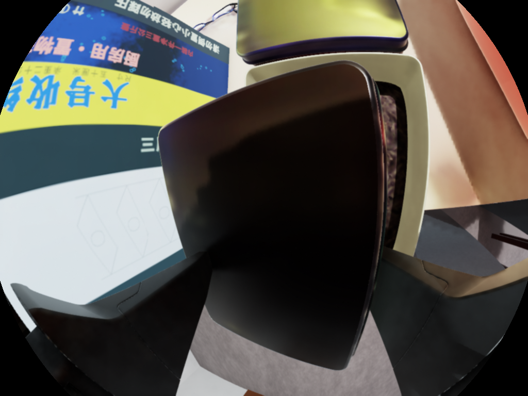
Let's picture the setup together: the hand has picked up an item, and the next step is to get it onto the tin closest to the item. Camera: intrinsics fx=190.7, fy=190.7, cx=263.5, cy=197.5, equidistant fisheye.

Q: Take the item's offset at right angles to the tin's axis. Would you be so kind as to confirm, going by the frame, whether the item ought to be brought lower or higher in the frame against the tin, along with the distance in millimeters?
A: Higher, 29.2 mm
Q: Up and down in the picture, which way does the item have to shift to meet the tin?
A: Up
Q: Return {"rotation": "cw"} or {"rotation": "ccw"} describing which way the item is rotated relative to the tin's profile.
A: {"rotation": "ccw"}
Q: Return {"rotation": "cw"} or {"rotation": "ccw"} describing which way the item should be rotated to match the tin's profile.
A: {"rotation": "cw"}
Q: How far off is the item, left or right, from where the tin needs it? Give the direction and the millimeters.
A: 22.9 mm left
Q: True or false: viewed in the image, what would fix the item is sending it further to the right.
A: True
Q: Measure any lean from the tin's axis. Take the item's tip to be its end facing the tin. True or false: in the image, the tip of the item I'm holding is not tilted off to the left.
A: True
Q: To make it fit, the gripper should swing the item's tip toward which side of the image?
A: Left
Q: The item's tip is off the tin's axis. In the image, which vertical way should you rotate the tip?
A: Down
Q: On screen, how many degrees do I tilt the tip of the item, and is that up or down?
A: 5°, down
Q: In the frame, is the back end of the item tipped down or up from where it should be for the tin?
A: down
